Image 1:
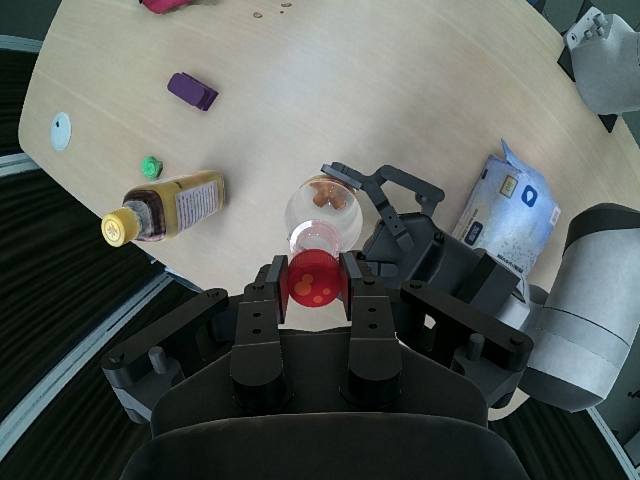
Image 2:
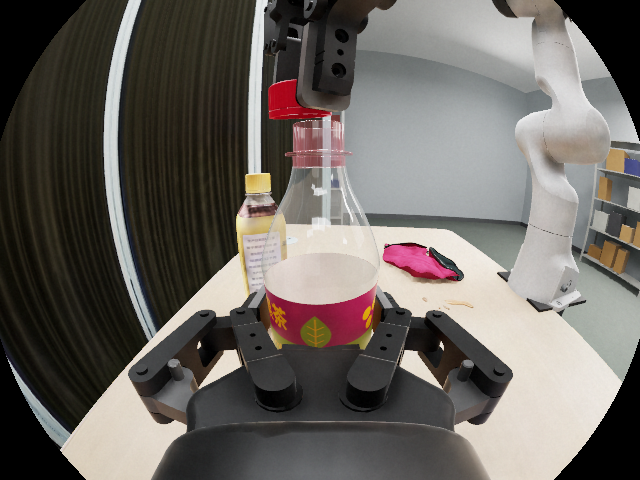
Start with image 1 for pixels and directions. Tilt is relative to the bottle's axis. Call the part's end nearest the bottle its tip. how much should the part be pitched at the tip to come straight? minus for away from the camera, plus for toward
-3°
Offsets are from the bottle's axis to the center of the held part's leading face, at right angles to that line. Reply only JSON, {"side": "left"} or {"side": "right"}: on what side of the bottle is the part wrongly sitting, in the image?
{"side": "right"}
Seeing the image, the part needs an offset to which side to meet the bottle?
The left
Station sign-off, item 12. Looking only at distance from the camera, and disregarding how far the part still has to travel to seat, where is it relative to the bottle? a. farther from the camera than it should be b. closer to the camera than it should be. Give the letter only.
a
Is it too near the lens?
No
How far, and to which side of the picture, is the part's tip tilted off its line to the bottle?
7° to the left
